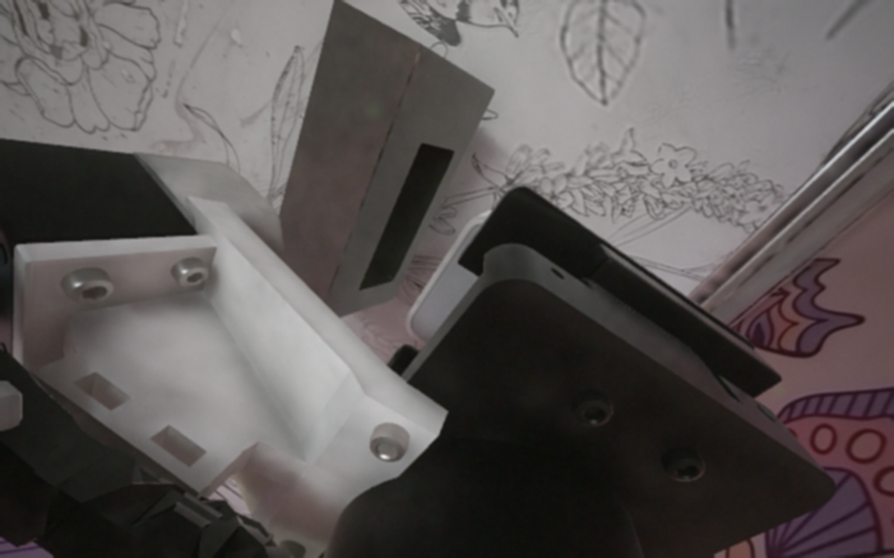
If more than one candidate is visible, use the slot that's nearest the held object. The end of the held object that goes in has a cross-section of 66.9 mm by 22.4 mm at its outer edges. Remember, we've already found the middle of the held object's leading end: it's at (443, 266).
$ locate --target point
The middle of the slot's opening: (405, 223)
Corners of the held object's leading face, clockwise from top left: (471, 214), (486, 208), (421, 305), (401, 322)
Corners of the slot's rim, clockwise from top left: (421, 142), (456, 150), (393, 281), (358, 290)
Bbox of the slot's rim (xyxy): [358, 142, 456, 290]
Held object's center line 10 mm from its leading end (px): (460, 280)
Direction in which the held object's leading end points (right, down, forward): [-0.78, -0.61, 0.12]
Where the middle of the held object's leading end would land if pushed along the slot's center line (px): (415, 243)
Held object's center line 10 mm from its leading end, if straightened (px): (459, 280)
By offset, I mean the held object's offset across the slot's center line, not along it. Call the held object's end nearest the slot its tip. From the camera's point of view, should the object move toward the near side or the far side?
Toward the near side.
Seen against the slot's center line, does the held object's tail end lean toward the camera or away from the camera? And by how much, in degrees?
Away, 13.1 degrees
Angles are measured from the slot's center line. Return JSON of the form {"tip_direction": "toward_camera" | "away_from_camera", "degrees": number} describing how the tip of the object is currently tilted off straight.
{"tip_direction": "toward_camera", "degrees": 13.1}
